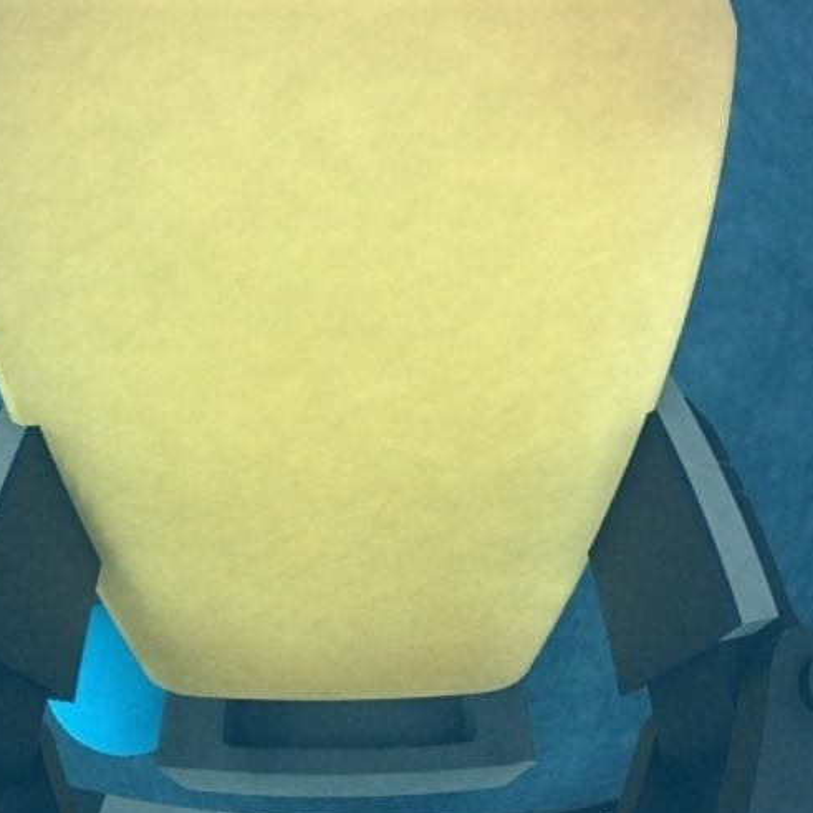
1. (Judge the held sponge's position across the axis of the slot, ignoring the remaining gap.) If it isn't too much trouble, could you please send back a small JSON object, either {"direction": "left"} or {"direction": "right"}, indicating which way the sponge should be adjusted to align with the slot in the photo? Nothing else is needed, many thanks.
{"direction": "right"}
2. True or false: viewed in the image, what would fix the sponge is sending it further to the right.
True
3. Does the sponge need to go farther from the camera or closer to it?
Farther from the camera, by 4.9 mm.
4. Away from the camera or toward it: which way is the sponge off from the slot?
toward
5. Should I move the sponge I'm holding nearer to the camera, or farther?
I should move it farther.
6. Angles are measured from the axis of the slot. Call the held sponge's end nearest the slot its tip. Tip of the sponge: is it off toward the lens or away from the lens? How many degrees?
Toward the lens, 4°
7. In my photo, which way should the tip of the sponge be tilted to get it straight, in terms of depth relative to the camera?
Away from the camera
